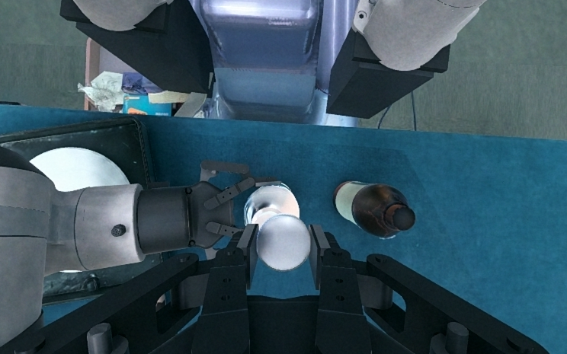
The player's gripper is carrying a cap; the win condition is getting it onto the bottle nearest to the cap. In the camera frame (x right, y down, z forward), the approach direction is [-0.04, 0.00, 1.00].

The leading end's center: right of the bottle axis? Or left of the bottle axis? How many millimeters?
right, 12.7 mm
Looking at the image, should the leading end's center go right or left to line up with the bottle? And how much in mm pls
left, 12.7 mm
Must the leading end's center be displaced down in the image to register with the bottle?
yes
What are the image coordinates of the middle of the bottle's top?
[268, 229]
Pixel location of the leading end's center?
[283, 237]
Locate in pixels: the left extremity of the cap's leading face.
[259, 237]
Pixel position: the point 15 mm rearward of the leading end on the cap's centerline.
[283, 243]
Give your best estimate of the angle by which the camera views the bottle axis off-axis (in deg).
13 degrees
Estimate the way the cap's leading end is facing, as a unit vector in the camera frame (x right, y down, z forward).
[-0.03, -0.01, 1.00]
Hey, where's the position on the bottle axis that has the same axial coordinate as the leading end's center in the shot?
[264, 244]
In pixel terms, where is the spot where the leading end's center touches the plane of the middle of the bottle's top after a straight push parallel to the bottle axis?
[283, 223]
